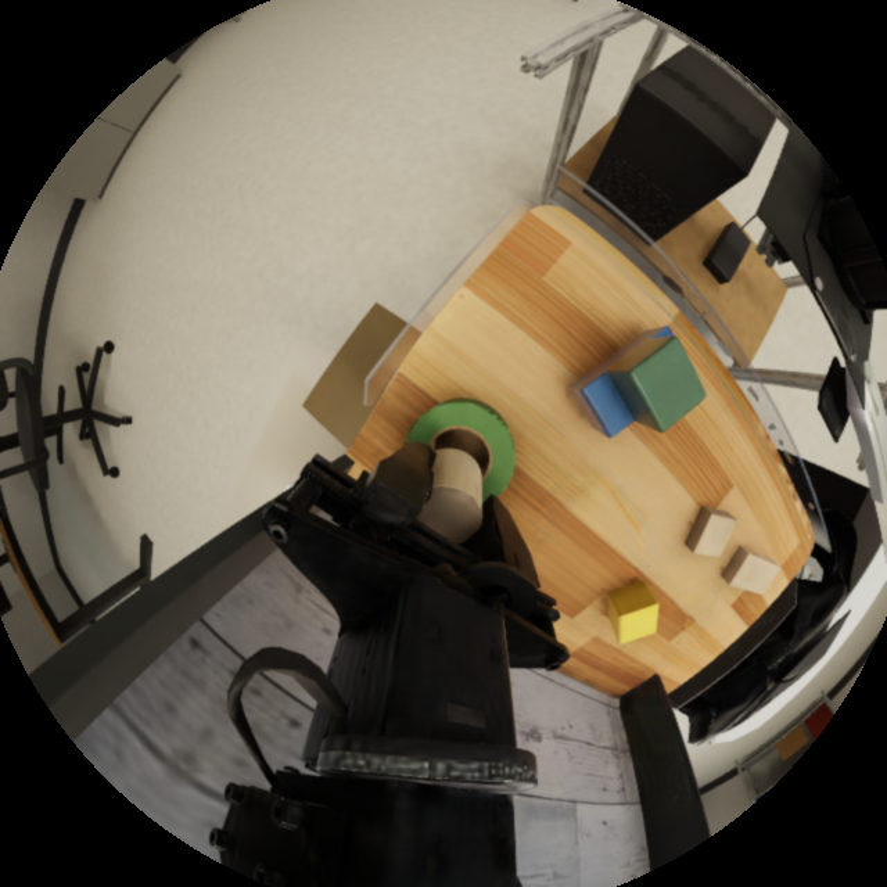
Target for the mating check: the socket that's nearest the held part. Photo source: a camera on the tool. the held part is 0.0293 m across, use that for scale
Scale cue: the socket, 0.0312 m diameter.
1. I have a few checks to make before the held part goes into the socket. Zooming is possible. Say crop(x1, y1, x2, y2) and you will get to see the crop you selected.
crop(390, 390, 530, 530)
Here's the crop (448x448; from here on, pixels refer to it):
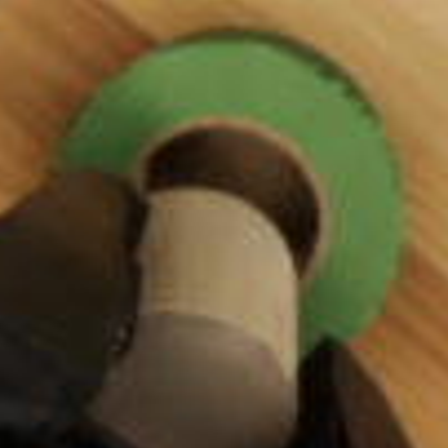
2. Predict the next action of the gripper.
Tilt the held part's rear end 7° to the left and 11° toward the viewer, pivoting on its leading end. Shift the held part 1.0 mm to the right and 4.0 mm toward the viewer. Then guide it straight in.
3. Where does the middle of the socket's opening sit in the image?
(221, 222)
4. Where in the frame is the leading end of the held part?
(192, 278)
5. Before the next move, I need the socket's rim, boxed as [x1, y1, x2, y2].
[125, 125, 319, 314]
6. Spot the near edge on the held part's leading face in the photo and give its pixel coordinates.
(227, 194)
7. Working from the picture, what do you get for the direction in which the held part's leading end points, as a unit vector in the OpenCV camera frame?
[0.08, -0.44, 0.90]
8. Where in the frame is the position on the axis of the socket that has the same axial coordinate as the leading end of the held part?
(208, 256)
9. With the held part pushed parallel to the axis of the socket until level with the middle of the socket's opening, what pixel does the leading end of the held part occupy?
(206, 242)
